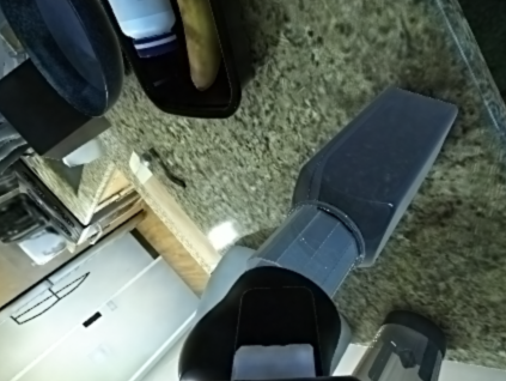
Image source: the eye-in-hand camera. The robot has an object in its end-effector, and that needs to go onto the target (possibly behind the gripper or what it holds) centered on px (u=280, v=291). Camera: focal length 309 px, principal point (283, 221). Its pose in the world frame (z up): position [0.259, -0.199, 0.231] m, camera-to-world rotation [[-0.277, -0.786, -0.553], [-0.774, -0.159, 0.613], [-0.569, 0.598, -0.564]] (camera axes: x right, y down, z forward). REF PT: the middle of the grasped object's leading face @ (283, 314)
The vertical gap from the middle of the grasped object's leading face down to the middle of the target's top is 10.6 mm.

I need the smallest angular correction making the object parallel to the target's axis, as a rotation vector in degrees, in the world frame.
[-17, -11, 0]

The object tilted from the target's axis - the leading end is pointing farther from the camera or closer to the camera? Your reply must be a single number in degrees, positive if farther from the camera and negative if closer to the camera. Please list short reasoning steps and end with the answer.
If it were straight, the object would be seen about 68° from end-on
It's seen about 50° from end-on
Its tail end leans 68 - 50 = 18° closer to the camera, so its leading end points farther from the camera
Answer: 18

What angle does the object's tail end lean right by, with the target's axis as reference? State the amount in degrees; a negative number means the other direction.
6

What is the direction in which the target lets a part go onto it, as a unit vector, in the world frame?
[0.00, 0.00, -1.00]

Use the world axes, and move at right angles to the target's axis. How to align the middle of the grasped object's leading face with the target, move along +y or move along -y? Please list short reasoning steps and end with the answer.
Move right ≈ -6.7 mm, along [-0.60, -0.80, 0.00]
Move farther from the camera ≈ 8.6 mm, along [-0.80, 0.60, 0.00]
y: -6.7 × -0.8 + 8.6 × 0.6 = 10.5 mm
Answer: +y

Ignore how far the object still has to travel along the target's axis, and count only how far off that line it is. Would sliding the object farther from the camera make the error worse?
No

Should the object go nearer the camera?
No

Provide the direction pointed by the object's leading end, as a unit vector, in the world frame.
[-0.20, 0.28, -0.94]

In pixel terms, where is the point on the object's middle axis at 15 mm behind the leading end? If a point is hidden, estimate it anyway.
(268, 343)

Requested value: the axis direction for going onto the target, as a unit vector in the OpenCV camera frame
[0.57, -0.60, 0.56]

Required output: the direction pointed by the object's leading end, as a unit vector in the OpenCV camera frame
[0.37, -0.45, 0.81]

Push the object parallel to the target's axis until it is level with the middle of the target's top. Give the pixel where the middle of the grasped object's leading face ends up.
(298, 294)
